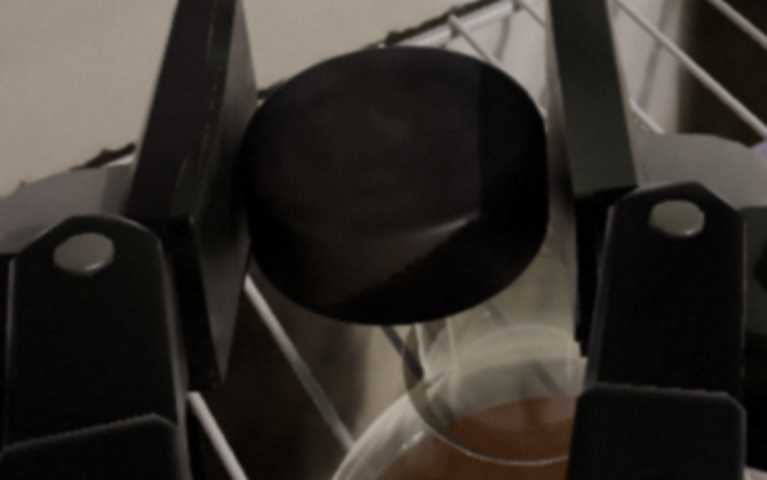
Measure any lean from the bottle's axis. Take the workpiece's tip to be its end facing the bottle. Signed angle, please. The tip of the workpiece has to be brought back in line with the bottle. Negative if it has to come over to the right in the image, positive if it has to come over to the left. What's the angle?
-3°
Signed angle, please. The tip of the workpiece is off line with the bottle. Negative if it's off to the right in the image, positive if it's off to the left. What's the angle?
3°
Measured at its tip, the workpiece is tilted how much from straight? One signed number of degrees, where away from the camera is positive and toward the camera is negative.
-3°
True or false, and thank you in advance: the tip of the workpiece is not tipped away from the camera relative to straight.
True
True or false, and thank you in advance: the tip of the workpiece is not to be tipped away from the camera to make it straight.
False
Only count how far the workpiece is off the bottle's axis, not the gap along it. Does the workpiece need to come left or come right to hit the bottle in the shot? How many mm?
Right, 11.9 mm
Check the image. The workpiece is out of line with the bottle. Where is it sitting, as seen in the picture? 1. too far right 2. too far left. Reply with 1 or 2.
2
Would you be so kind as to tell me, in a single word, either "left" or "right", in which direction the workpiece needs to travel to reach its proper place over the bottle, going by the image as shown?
right
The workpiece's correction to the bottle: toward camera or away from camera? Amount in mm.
Away from camera, 1.6 mm.
